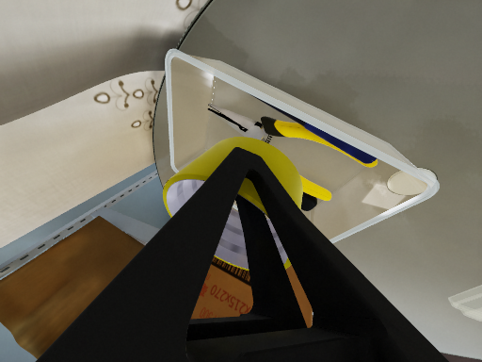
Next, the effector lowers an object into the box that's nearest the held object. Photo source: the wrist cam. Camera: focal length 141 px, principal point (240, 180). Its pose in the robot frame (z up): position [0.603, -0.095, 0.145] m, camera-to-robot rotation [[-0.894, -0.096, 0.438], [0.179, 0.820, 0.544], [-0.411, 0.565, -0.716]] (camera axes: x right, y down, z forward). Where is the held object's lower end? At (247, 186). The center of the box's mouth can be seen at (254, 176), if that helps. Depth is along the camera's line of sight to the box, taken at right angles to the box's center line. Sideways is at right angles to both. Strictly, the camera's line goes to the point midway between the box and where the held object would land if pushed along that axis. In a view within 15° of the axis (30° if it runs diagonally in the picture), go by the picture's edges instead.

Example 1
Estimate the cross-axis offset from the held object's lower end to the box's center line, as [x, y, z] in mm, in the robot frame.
[-6.5, -9.4, 0.0]

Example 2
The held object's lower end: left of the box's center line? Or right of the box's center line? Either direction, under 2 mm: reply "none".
none

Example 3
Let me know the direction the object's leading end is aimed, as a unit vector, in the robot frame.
[0.01, -0.01, -1.00]

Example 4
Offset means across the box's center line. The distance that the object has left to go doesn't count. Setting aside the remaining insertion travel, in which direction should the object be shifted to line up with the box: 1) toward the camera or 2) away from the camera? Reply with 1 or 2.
1

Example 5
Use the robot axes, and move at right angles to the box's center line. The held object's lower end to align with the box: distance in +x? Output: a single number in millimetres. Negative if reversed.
-6.5

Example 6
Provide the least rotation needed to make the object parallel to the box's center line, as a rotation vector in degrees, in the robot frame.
[1, 1, 0]
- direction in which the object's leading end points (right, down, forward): [0.40, -0.58, 0.72]
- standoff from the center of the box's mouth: 2.6 mm
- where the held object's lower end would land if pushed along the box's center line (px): (248, 184)
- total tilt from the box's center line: 1°
